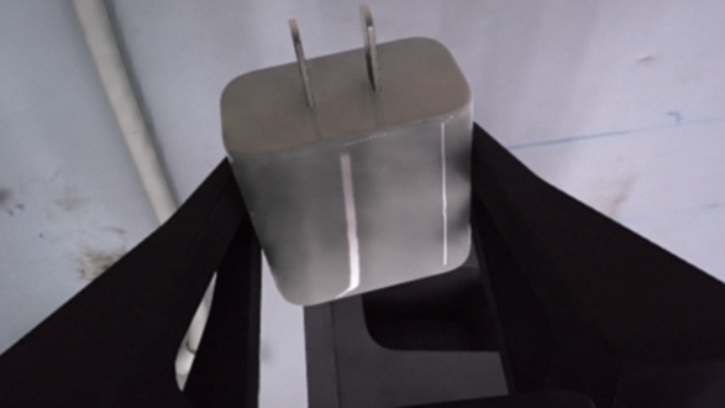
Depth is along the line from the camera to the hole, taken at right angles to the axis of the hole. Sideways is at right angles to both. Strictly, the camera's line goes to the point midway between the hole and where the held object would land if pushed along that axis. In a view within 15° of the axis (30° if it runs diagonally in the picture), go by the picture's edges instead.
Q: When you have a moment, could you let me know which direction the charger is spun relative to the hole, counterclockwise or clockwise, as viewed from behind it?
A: Counterclockwise
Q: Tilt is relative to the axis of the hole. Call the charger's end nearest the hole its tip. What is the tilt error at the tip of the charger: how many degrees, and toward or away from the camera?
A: 9° away from the camera
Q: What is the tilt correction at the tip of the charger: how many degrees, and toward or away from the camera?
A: 9° toward the camera
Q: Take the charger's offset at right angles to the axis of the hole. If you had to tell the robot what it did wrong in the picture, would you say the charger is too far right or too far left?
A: I'd say it's too far left.
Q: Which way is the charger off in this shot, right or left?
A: It's off to the left.
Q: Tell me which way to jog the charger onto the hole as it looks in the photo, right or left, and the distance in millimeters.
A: Right, 24.7 millimeters
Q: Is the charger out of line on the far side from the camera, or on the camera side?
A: On the camera side, 21.4 mm.
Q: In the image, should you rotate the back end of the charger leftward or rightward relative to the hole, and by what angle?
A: Rightward, 17°
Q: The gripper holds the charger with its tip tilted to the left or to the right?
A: The tip is tilted to the right.
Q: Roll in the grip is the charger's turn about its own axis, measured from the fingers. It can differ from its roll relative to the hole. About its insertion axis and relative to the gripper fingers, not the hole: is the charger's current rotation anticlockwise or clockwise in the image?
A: anticlockwise
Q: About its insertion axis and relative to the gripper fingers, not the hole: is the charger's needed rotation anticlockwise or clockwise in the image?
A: clockwise
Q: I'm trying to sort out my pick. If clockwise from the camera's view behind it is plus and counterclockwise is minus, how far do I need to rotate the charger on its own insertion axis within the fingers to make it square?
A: 9°
